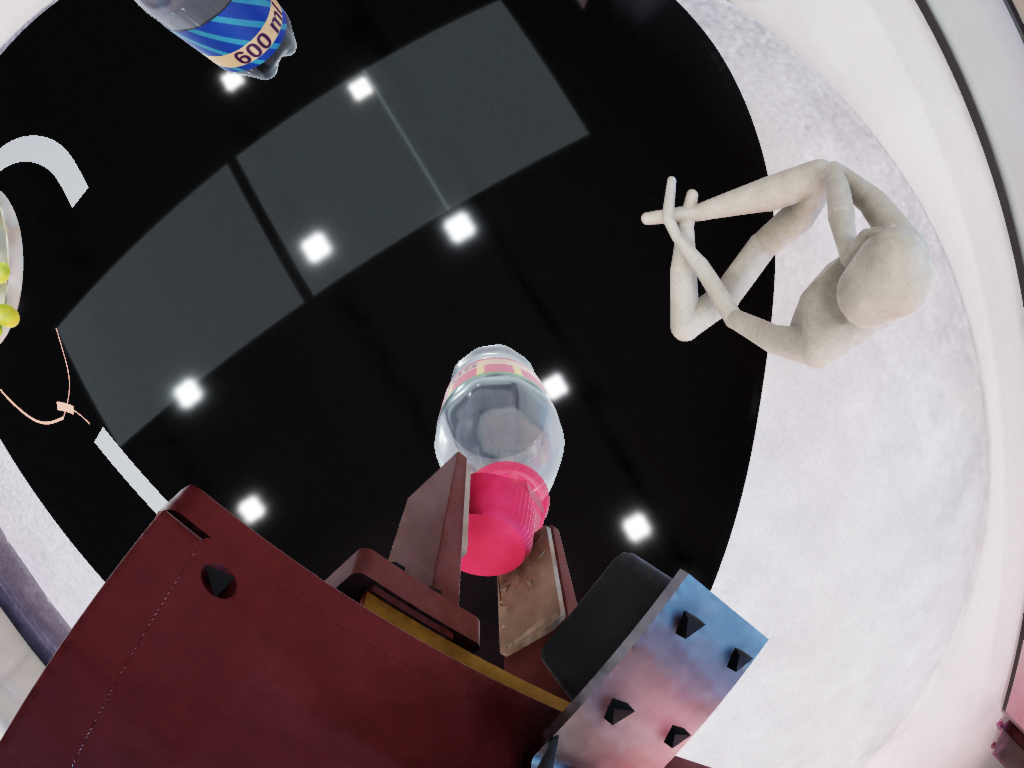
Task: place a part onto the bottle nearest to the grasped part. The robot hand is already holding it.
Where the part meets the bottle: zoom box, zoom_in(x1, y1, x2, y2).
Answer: zoom_in(390, 390, 580, 580)
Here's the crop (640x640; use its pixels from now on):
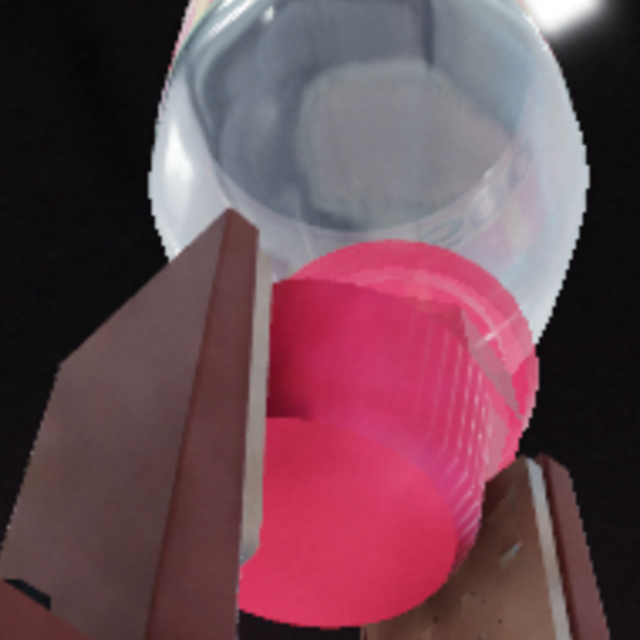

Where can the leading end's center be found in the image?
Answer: (328, 403)

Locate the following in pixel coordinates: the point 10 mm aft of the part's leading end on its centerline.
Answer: (311, 479)

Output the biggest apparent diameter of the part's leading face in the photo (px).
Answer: 326

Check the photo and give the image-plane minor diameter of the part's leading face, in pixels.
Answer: 229

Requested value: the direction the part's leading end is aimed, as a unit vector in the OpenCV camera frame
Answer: [0.12, -0.49, 0.86]

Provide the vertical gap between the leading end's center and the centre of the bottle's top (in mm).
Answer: 7.6

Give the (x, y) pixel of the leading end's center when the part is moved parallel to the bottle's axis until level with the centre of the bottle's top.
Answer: (327, 368)

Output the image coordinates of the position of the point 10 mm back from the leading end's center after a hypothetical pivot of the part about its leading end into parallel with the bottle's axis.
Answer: (330, 453)

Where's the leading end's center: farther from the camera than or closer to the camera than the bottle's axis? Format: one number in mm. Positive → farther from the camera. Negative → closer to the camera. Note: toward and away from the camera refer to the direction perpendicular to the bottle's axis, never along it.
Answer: -9.7

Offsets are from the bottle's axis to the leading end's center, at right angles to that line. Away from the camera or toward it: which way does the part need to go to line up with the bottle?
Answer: away

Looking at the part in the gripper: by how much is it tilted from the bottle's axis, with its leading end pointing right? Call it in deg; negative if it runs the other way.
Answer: 11

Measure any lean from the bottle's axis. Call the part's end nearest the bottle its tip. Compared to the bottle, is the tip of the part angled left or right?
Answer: Right.

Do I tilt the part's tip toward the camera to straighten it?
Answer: No.

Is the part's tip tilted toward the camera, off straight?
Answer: Yes.

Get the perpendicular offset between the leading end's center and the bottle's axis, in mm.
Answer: 11.6
